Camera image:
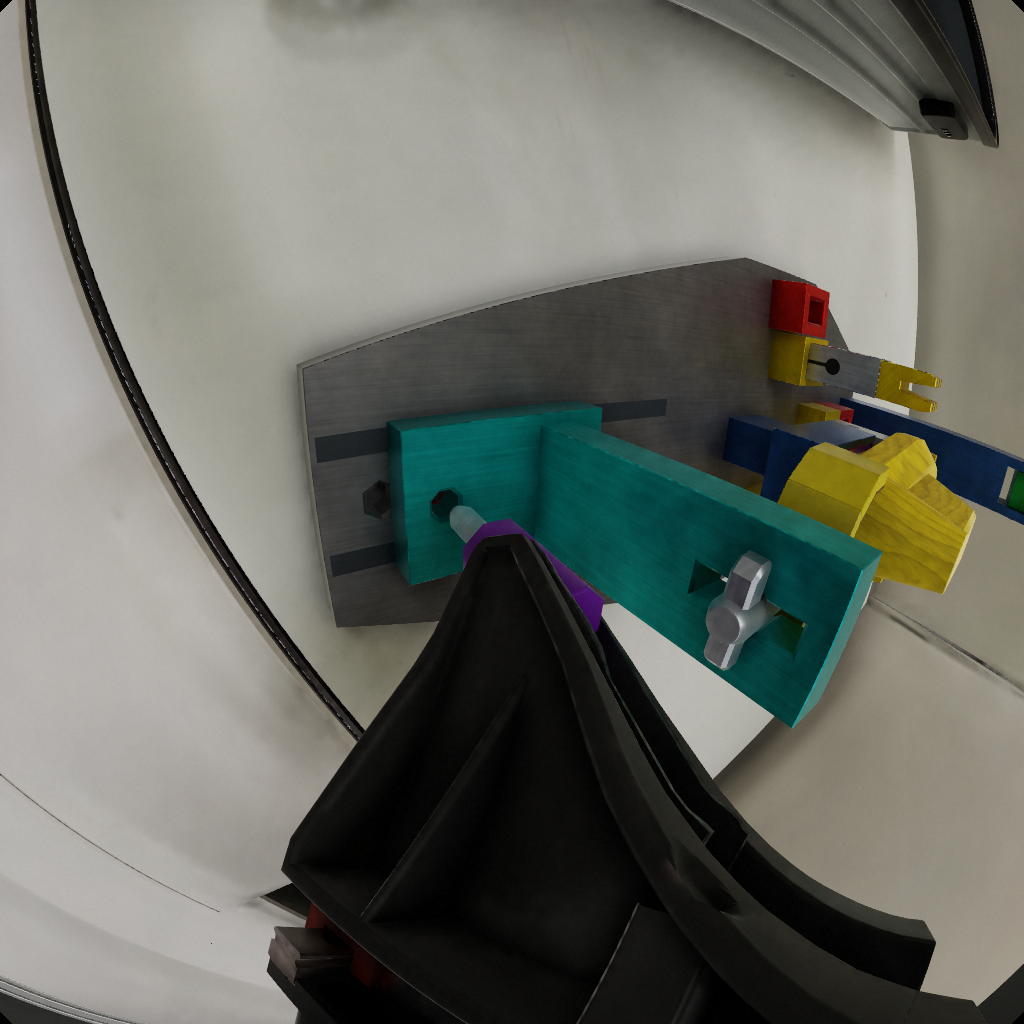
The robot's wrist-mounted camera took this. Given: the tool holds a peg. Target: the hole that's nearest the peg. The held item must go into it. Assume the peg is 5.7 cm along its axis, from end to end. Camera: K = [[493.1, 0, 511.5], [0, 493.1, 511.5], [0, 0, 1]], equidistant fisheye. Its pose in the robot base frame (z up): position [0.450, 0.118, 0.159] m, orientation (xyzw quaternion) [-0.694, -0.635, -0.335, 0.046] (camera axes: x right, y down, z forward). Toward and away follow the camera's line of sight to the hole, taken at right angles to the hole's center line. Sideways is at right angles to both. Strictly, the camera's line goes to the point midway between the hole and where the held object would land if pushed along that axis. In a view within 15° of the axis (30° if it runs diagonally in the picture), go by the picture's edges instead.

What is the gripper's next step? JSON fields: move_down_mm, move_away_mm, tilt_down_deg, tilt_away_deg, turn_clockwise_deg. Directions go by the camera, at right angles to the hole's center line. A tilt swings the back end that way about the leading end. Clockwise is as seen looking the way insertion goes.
{"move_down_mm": 0.2, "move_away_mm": 3.3, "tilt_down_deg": -3, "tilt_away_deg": 0, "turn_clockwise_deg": 0}
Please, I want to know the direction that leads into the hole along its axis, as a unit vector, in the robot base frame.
[0.00, 0.00, -1.00]
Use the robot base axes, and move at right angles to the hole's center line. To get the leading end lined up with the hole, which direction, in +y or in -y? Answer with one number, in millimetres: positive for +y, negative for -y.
2
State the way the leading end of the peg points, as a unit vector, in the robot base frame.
[-0.04, 0.04, -1.00]
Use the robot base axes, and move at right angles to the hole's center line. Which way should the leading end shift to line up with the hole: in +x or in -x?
+x
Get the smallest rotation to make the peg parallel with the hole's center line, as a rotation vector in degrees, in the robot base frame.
[-2, -3, 0]
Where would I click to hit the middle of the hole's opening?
[446, 505]
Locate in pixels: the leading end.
[457, 513]
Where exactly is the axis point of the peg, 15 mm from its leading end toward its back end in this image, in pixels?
[479, 536]
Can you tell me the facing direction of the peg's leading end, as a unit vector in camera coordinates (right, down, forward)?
[-0.49, -0.41, 0.77]
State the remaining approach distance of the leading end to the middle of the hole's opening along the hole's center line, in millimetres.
12 mm
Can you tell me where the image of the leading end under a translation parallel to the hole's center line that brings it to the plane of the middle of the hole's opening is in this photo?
[440, 498]
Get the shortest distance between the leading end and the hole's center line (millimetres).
3 mm
